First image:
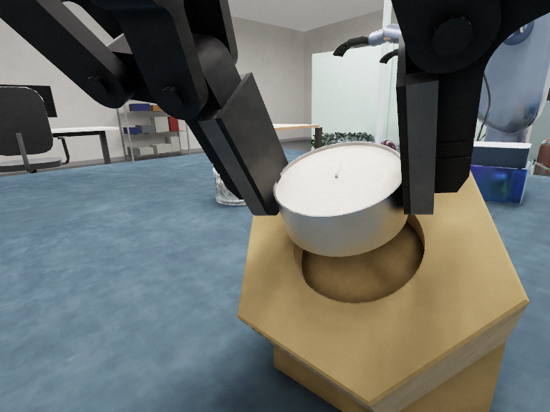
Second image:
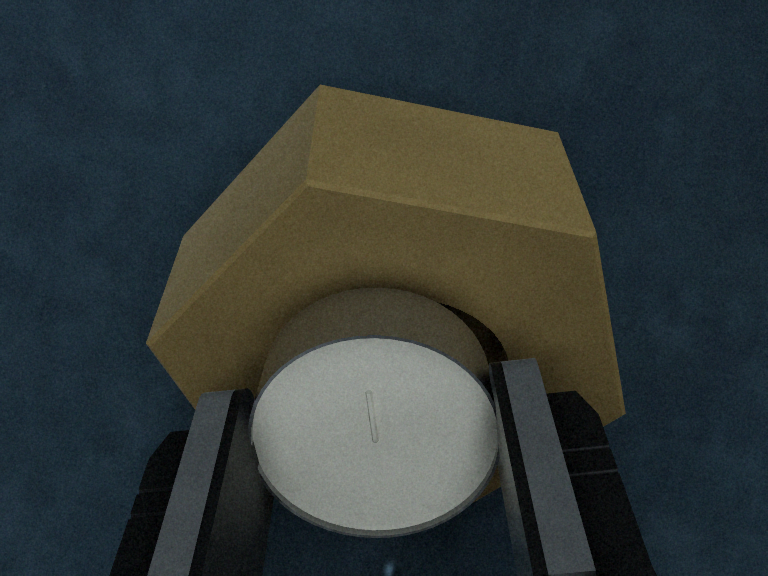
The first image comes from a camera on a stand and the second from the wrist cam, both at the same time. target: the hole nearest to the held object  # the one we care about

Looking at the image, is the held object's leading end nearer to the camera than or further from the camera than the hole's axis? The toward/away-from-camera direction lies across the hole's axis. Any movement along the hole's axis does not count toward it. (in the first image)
Further

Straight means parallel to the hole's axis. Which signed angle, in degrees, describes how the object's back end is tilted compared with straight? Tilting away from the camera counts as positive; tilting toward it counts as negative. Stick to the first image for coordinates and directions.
+12.0°

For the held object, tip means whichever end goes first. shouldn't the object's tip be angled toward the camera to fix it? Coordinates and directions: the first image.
no

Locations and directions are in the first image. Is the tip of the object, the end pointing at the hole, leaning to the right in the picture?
No

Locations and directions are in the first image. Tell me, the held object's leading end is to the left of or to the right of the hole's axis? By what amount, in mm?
0 mm

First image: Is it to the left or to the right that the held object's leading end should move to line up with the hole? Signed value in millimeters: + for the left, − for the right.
0
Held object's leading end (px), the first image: [343, 212]
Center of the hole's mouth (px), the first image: [353, 240]
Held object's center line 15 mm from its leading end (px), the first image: [335, 173]
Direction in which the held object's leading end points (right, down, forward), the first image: [0.29, 0.77, 0.57]
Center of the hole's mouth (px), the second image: [397, 382]
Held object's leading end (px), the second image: [376, 387]
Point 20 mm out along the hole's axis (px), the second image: [399, 476]
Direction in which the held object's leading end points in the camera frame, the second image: [0.01, -0.45, 0.89]
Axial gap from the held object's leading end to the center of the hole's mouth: 6 mm
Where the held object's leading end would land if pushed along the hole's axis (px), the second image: [376, 359]
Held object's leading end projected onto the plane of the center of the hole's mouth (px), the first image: [347, 224]
